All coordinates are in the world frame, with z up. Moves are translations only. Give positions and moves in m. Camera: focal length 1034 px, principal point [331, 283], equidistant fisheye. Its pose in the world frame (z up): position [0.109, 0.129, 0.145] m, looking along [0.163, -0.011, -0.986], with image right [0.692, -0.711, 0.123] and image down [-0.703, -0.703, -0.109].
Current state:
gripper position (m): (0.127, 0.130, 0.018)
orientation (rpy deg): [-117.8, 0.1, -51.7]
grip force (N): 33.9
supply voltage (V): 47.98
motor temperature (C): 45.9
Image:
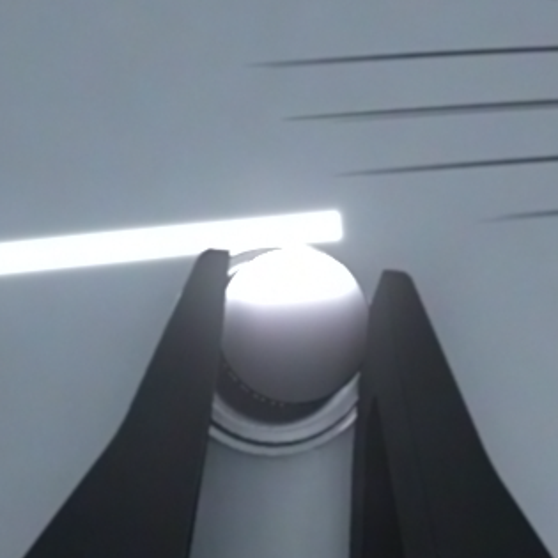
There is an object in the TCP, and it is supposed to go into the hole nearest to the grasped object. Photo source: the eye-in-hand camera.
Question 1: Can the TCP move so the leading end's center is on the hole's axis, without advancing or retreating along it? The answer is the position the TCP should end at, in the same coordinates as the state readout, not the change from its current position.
(0.124, 0.130, 0.018)
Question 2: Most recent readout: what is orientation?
[-117.8, 0.1, -51.7]
